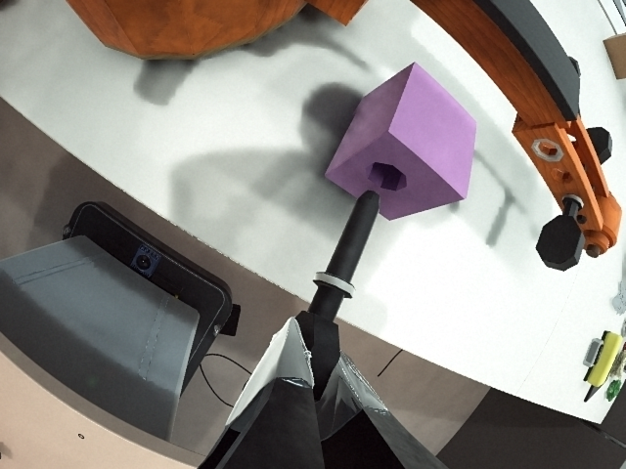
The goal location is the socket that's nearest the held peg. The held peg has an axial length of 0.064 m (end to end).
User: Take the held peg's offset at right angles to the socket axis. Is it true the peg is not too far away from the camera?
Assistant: No
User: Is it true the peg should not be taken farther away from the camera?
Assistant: Yes
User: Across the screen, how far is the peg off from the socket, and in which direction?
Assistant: 2.0 mm to the left
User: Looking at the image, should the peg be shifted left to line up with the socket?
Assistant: No
